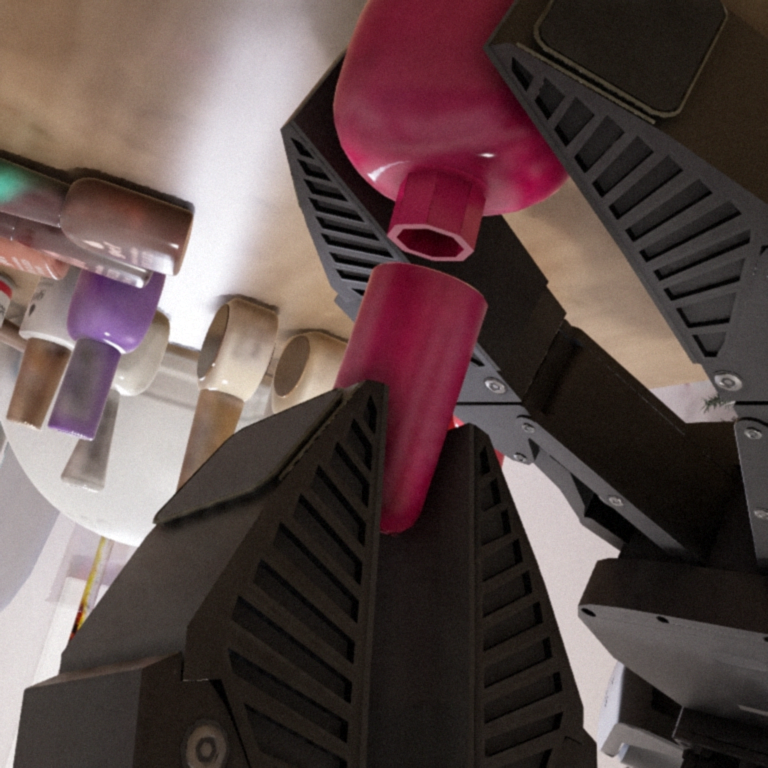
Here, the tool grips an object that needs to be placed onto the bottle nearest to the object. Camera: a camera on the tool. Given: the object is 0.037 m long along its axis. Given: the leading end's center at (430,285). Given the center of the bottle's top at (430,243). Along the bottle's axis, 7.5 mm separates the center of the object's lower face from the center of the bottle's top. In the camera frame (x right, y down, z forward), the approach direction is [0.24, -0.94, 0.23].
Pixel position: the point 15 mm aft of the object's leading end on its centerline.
(399,380)
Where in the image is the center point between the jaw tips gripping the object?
(363,436)
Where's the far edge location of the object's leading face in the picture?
(427,301)
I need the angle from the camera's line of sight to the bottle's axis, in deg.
68 degrees
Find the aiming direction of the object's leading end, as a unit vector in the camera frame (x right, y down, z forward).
[0.31, -0.94, 0.16]
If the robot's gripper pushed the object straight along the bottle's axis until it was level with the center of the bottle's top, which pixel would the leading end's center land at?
(442,240)
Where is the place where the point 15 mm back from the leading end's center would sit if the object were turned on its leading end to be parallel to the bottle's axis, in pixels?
(407,381)
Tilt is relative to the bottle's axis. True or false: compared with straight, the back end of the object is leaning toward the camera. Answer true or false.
false
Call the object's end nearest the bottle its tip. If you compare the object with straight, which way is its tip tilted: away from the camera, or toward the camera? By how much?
Toward the camera, 4 degrees
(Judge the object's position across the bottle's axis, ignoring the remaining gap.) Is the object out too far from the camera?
No
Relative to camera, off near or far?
Near
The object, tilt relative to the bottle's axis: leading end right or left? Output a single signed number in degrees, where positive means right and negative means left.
4
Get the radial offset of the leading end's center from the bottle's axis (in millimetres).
3.0 mm
